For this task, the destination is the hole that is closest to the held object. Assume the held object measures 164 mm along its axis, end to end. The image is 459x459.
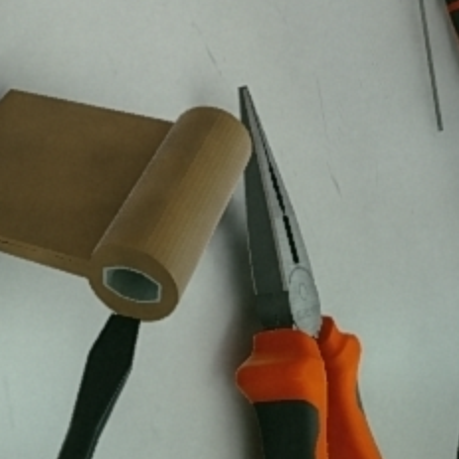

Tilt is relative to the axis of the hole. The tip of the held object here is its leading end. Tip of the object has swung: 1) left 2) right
1
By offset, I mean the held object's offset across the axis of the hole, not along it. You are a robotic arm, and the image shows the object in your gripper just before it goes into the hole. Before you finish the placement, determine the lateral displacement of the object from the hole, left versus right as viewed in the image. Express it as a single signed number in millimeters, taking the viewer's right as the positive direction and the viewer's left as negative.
+1.7 mm
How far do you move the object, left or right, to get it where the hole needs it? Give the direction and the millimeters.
1.7 mm left
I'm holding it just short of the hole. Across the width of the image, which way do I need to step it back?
To the left.
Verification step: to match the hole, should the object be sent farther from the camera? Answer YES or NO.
NO
